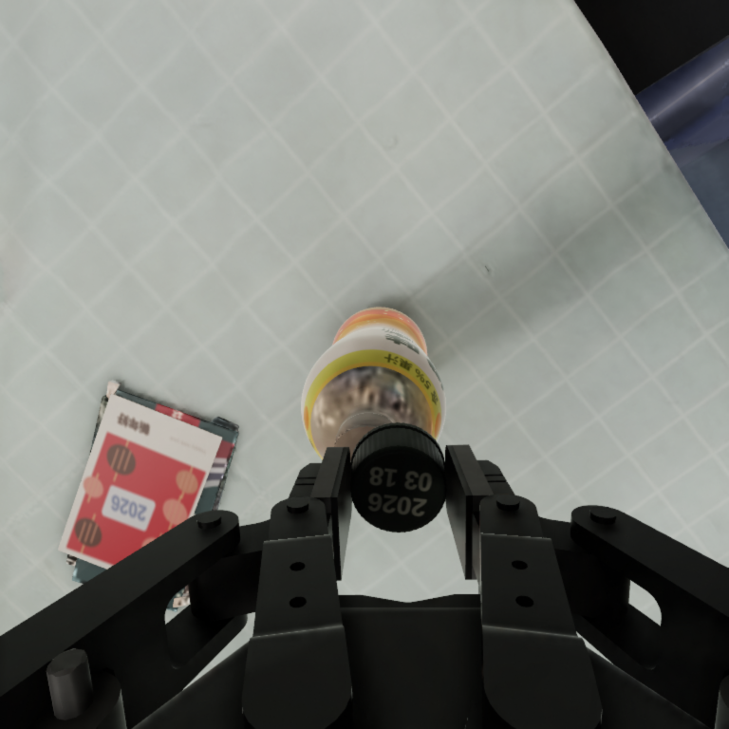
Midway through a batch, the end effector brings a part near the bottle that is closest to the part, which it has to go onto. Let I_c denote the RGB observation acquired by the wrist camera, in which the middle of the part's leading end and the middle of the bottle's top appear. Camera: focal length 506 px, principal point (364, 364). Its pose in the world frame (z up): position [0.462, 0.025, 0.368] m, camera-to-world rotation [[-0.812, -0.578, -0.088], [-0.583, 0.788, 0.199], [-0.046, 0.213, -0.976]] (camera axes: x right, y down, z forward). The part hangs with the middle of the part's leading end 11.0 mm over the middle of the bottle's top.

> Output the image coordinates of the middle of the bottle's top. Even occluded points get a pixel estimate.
(367, 460)

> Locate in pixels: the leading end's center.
(397, 465)

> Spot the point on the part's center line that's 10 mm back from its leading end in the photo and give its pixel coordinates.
(398, 480)

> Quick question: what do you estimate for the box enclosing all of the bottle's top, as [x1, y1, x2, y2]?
[331, 426, 403, 493]

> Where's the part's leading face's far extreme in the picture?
(395, 507)

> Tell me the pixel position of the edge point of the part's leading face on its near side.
(399, 421)

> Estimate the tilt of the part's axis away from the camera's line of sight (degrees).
27.3

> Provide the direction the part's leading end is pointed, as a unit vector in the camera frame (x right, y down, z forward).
[0.04, -0.27, 0.96]

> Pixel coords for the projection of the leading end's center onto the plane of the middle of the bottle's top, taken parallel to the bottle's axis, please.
(396, 452)

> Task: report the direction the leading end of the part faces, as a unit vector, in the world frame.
[0.04, -0.05, -1.00]

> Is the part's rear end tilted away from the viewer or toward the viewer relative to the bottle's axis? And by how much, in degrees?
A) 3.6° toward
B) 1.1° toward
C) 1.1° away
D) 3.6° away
D

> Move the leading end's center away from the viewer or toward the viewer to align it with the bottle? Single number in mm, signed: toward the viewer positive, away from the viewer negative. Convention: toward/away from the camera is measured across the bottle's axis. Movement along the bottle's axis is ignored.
-3.3

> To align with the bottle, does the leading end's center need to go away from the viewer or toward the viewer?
Away

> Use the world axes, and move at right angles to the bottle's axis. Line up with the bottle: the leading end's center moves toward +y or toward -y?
+y

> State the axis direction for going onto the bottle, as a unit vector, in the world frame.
[0.00, 0.00, -1.00]

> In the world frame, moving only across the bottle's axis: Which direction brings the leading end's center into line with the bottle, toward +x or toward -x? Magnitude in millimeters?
6.6 mm +x

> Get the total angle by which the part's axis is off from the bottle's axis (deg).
3.6
